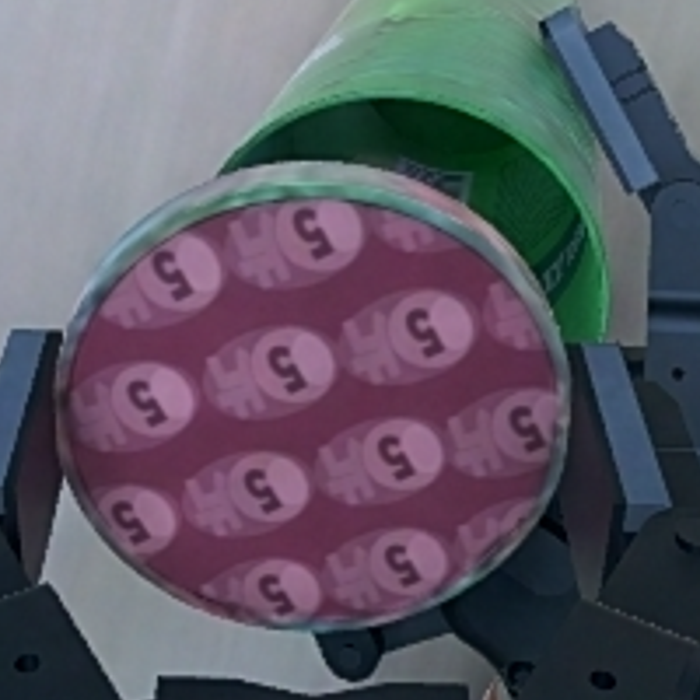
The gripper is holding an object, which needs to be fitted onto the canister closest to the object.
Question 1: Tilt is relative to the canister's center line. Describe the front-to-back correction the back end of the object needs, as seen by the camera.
Leaning toward the camera

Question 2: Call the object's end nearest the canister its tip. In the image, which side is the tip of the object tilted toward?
Left

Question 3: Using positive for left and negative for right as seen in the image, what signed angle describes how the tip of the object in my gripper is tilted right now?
11°

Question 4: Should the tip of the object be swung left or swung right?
It should be swung right.

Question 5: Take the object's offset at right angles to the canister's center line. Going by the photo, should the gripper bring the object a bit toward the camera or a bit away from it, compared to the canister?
A bit toward the camera, 8 mm.

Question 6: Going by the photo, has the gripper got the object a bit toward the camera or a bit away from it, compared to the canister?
A bit away from the camera, 8 mm.

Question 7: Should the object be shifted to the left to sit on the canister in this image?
No

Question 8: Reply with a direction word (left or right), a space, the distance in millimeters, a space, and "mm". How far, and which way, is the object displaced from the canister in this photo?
left 6 mm

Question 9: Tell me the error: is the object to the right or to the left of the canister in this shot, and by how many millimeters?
To the left, 6 millimeters
